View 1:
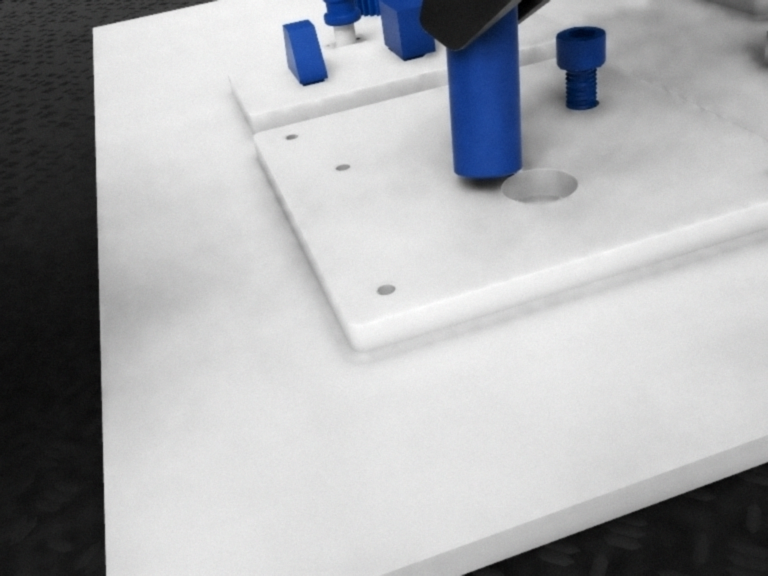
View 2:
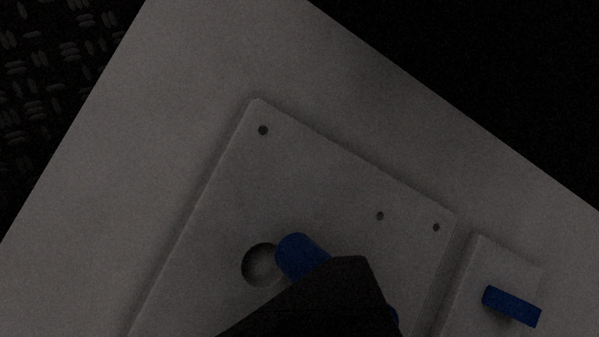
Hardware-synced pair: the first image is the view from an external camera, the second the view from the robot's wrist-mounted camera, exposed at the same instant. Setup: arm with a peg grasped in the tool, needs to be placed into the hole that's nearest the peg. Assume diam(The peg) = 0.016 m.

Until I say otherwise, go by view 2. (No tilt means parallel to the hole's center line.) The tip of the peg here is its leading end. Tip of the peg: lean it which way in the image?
Right
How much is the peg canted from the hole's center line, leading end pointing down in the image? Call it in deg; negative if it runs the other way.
-11
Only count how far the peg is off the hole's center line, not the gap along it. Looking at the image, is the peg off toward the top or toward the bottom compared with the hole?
It's off toward the top of the image.
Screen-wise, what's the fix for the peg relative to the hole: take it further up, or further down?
Take it further down on the screen.
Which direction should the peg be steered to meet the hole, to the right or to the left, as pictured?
It should be steered to the left.
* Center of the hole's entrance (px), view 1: (539, 185)
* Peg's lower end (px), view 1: (488, 170)
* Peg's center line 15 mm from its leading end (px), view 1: (484, 105)
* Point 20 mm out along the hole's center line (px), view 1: (535, 102)
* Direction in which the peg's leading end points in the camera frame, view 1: [0.09, 0.93, 0.35]
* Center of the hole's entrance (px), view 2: (264, 265)
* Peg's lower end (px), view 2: (293, 251)
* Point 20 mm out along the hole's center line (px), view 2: (278, 283)
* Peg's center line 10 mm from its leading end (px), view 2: (305, 263)
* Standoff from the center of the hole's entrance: 3 mm
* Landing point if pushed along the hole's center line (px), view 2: (290, 249)
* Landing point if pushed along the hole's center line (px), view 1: (489, 183)
